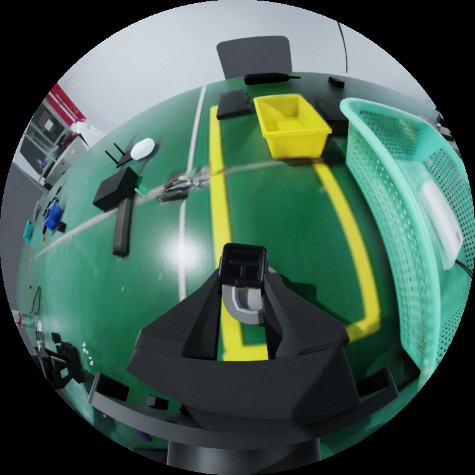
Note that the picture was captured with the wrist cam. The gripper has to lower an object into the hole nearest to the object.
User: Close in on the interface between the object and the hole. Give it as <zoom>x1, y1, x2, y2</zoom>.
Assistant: <zoom>190, 220, 310, 340</zoom>
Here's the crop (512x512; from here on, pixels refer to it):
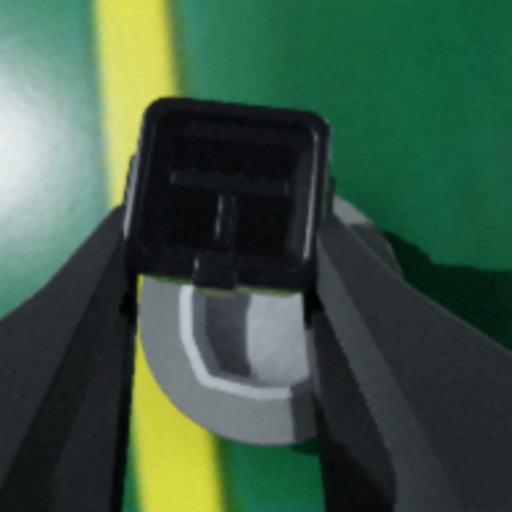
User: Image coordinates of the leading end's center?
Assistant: [231, 220]
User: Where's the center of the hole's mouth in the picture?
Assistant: [269, 312]
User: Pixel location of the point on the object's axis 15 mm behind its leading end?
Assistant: [229, 201]
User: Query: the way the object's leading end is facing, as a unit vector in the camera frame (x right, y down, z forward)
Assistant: [0.06, 0.40, 0.91]
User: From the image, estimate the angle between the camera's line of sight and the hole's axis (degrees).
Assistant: 6.2°
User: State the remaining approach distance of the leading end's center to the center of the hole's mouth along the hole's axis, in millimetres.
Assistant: Hard to tell when looking along the axis: probably 26 to 43 mm. A look from the side would settle it.
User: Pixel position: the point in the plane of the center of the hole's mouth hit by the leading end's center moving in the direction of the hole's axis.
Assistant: [255, 241]
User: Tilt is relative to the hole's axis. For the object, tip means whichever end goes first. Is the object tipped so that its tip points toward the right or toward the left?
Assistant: Its tip points toward the left.
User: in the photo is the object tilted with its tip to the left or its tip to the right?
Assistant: left
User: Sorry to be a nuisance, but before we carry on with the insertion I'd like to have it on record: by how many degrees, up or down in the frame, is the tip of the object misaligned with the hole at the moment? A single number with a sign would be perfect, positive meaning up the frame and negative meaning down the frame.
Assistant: -3.1°
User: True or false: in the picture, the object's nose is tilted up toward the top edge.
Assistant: False
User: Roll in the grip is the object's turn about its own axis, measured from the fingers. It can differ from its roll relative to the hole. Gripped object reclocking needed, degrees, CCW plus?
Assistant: +8.8°
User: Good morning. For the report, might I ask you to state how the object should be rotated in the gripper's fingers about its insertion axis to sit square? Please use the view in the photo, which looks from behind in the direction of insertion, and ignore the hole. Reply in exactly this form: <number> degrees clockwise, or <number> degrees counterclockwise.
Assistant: 8.8 degrees counterclockwise
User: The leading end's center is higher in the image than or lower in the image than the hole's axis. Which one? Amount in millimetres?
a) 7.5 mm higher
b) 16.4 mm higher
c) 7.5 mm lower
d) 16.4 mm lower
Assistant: b
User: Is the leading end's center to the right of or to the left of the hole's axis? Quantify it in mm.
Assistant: left, 3.0 mm
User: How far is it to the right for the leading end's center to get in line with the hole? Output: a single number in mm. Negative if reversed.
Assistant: 3.0
